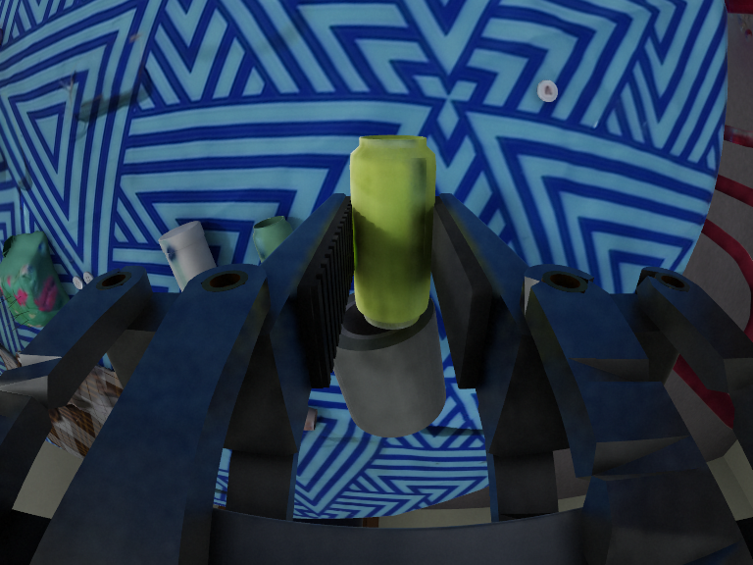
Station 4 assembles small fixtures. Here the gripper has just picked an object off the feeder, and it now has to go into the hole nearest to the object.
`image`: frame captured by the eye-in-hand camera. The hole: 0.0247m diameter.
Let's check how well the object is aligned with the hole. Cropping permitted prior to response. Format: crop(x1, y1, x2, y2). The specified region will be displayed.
crop(200, 60, 540, 400)
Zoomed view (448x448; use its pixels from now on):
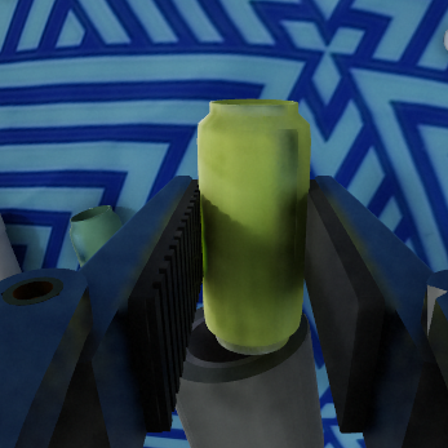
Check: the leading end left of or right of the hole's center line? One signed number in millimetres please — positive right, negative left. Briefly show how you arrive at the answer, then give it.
Leading end at [252, 333], hole at [231, 334]
Gap along the axis ≈ 2.7 mm
Pushed straight in, it lands at [254, 342]
Its miss has a component of 20.1 px right
Scale that way ≈ 3.85 px/mm
Offset = 20.1 / 3.85 = 5.2 mm
=> 5.2
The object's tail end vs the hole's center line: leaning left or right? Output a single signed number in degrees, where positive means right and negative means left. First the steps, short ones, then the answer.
Leading end at [252, 333]
50 mm back along its center line: [254, 130]
If it were straight, that would be at [208, 134]
The difference has a component of 45.0 px right
At about 4.77 px/mm, that's 45.0 / 4.77 = 9.4 mm
Its tail end leans asin(9.4 / 50) = 11° that way, so its leading end points left
=> 11
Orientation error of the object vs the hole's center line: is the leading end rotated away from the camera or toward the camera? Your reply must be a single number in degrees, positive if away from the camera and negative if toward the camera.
1
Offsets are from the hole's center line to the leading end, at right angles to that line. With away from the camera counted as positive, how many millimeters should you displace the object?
6.5 mm
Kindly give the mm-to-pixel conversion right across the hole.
3.8
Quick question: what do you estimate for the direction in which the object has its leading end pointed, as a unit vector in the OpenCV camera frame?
[0.01, 0.89, 0.47]
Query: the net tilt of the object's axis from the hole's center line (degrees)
11
